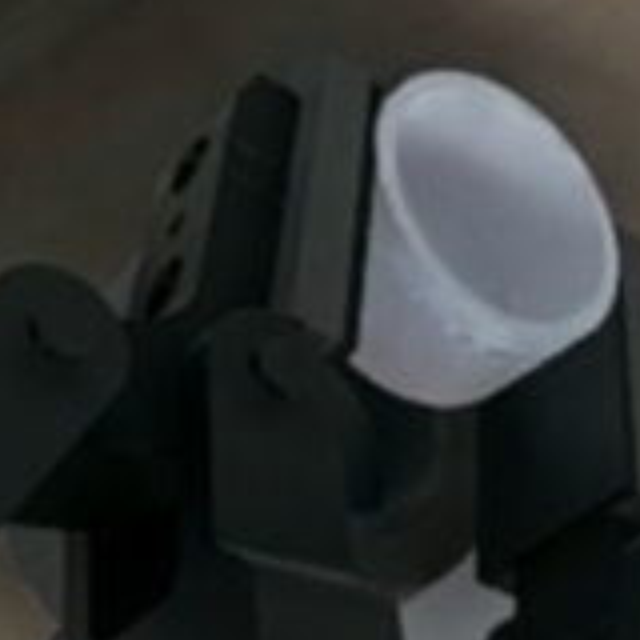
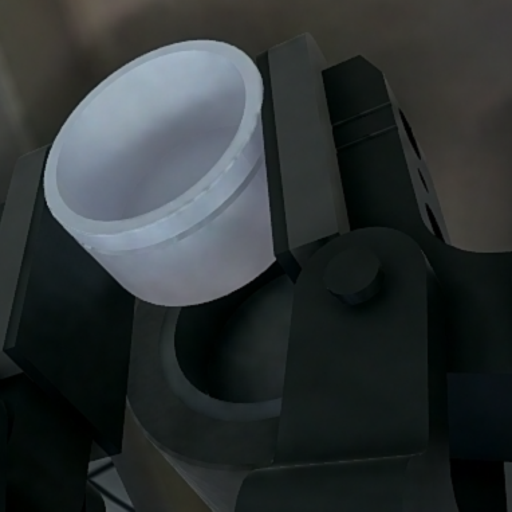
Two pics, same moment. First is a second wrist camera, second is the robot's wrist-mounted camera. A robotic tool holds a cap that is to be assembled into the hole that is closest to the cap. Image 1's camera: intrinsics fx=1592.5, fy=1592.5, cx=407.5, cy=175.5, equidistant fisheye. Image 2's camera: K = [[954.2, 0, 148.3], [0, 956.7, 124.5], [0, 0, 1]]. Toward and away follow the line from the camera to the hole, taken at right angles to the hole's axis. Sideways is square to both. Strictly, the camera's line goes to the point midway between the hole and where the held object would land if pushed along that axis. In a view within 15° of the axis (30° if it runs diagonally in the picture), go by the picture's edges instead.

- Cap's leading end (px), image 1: [403, 278]
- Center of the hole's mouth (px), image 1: [322, 386]
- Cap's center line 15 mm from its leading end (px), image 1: [493, 209]
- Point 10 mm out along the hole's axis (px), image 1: [376, 339]
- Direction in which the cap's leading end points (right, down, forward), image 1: [-0.60, 0.49, 0.63]
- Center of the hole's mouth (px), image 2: [274, 303]
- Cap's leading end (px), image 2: [210, 210]
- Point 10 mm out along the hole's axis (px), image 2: [241, 256]
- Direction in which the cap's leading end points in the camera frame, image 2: [0.50, 0.63, 0.59]
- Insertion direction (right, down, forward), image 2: [0.50, 0.72, 0.49]
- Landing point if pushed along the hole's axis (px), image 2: [264, 289]
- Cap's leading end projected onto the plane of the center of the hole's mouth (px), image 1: [314, 360]
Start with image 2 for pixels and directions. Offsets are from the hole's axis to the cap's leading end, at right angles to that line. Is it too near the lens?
No
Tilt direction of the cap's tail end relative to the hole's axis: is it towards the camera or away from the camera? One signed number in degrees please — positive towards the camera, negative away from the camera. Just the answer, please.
7
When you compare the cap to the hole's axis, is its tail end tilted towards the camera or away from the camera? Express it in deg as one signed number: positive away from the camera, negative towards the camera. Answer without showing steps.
-7
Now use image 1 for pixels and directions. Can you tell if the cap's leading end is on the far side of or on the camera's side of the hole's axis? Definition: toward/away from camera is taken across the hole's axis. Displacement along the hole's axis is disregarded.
Far side
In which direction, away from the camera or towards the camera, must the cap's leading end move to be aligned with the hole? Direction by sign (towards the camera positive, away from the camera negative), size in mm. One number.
2.1
